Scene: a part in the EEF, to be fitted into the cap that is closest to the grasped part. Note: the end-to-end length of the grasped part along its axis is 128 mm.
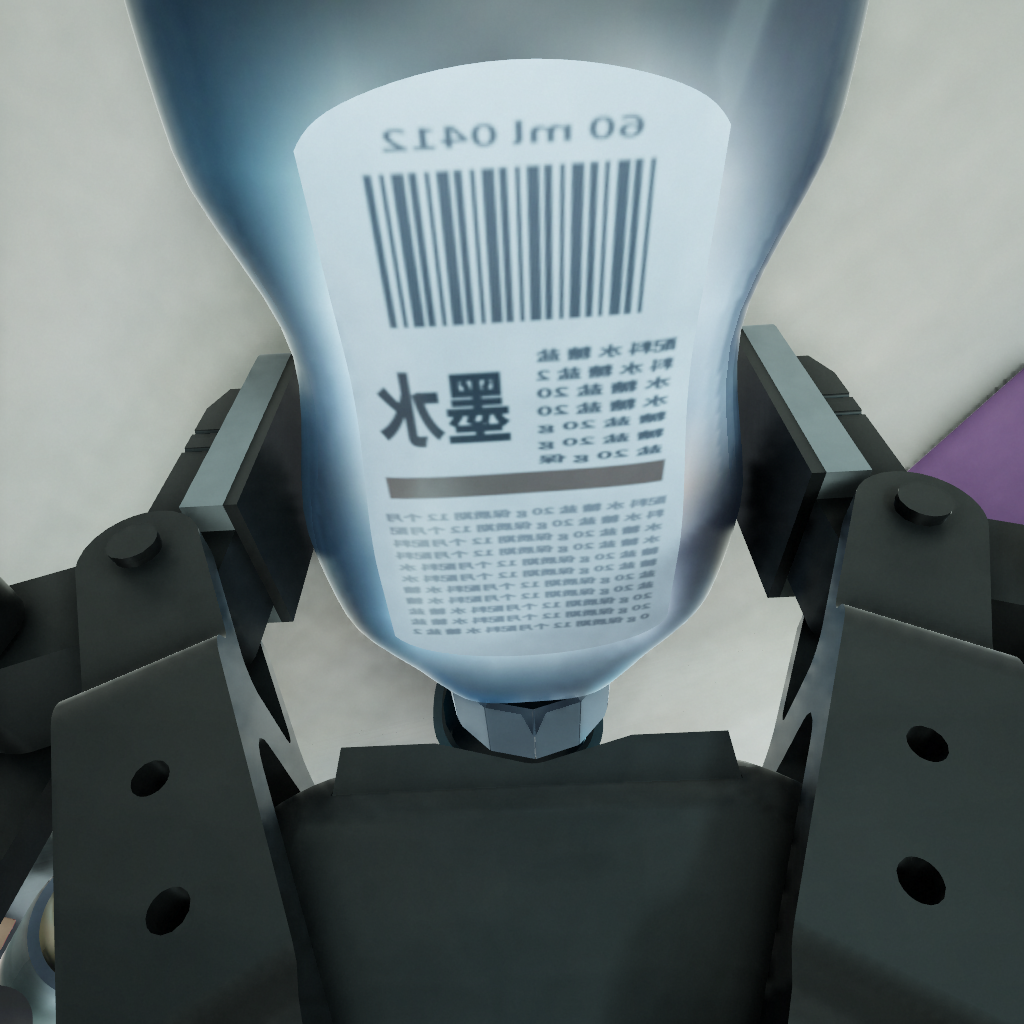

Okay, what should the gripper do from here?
Tilt the part's rear end 5° right and 6° away from the camera, pivoting on its leading end. Move the part 2.0 mm left and 3.0 mm away from the camera. Then slide it straight in.
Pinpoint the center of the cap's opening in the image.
[518, 704]
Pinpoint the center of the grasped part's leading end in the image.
[530, 681]
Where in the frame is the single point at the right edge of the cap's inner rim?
[592, 714]
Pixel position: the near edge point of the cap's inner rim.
[510, 773]
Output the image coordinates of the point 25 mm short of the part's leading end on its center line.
[526, 608]
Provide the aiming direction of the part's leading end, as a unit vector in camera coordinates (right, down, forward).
[0.04, 0.74, 0.67]
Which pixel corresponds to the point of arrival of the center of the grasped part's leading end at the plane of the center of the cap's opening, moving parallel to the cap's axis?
[525, 716]
